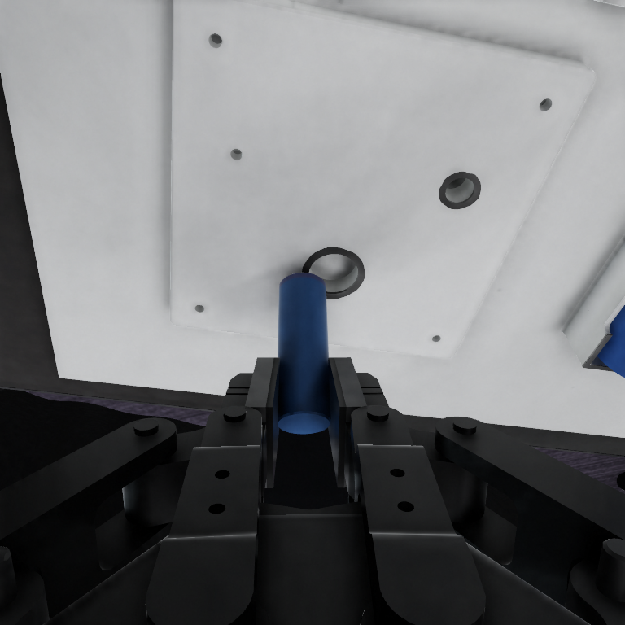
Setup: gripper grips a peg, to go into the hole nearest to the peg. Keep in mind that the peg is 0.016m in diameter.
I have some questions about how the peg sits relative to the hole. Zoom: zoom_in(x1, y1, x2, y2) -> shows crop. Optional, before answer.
zoom_in(160, 240, 450, 530)
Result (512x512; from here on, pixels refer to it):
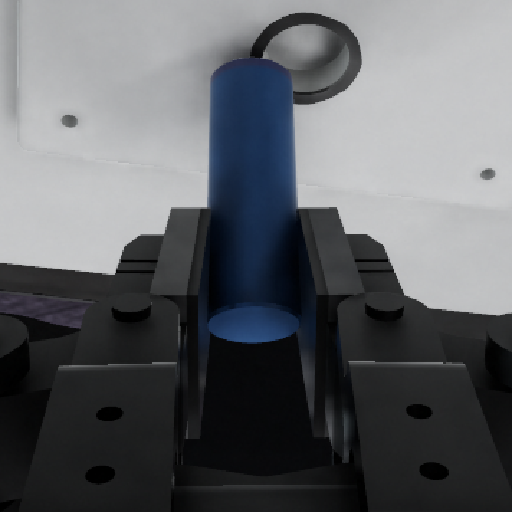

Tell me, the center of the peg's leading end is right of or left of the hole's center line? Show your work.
Leading end at [251, 81], hole at [306, 60]
Gap along the axis ≈ 4.0 mm
Pushed straight in, it lands at [251, 68]
Its miss has a component of 55.2 px left
Scale that way ≈ 5.1 px/mm
Offset = 55.2 / 5.1 = 10.8 mm
Final answer: left

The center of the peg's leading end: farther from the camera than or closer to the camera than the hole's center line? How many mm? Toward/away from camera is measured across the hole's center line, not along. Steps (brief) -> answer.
Leading end at [251, 81], hole at [306, 60]
Gap along the axis ≈ 4.0 mm
Pushed straight in, it lands at [251, 68]
Its miss has a component of 5.6 px farther from the camera
Scale that way ≈ 4.09 px/mm
Offset = 5.6 / 4.09 = 1.4 mm
Final answer: 1.4 mm farther

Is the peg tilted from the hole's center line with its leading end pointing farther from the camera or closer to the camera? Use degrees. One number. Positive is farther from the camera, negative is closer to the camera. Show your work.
If it were straight, the peg would be seen about 38° from end-on
It's seen about 53° from end-on
Its tail end leans 53 - 38 = 15° farther from the camera, so its leading end points closer to the camera
Final answer: -15
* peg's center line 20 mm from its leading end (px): [252, 169]
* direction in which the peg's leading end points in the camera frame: [-0.02, -0.83, 0.56]
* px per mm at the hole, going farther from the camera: 4.1
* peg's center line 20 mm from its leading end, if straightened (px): [251, 150]
